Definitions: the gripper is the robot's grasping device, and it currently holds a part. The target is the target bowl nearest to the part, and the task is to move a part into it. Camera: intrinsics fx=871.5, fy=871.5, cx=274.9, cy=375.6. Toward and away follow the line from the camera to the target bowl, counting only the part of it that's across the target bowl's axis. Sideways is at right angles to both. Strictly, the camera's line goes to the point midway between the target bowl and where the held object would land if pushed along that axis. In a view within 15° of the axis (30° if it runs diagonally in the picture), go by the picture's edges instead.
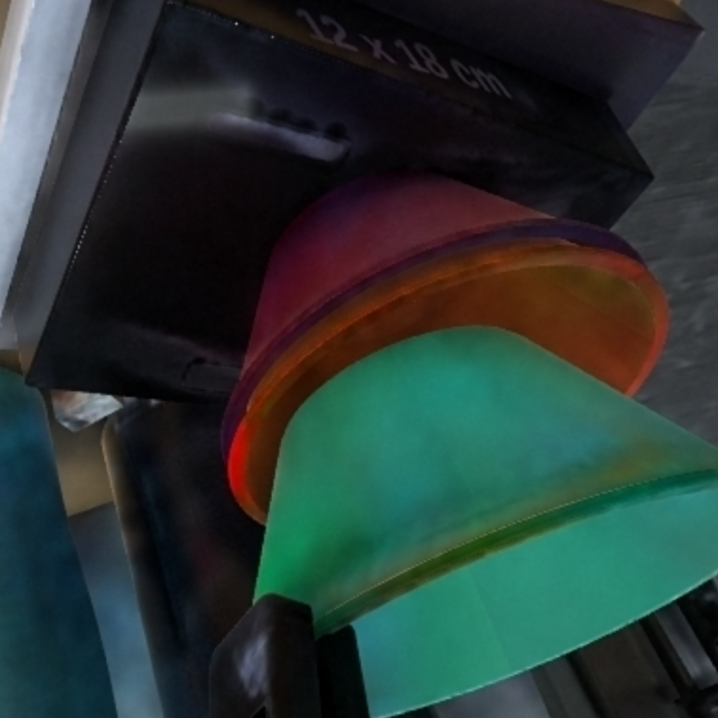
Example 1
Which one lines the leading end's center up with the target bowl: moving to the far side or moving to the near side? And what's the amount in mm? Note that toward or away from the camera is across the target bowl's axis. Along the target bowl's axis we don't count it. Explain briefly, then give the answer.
Leading end at (405, 405), target bowl at (451, 419)
Gap along the axis ≈ 4.0 mm
Pushed straight in, it lands at (399, 392)
Its miss has a component of 47.2 px to the near side
Scale that way ≈ 1.94 px/mm
Offset = 47.2 / 1.94 = 24.3 mm
Final answer: Far side, 24.3 mm
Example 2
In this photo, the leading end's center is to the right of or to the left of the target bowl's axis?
Left
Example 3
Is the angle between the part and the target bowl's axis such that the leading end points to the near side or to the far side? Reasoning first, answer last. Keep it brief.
If it were straight, the part would be seen about 60° from end-on
It's seen about 64° from end-on
Its rear end leans 64 - 60 = 4° to the far side, so its leading end points to the near side
Final answer: Near side
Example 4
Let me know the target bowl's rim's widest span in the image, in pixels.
439 px
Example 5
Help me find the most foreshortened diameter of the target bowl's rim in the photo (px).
206 px
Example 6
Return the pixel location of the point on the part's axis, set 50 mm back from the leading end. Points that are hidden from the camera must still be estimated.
(495, 600)
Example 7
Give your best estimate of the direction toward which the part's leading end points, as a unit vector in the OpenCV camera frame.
[-0.30, -0.80, 0.52]
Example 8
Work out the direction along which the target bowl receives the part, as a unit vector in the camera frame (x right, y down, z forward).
[-0.29, -0.77, 0.57]
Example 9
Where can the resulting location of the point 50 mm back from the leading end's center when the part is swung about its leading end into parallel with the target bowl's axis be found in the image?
(495, 595)
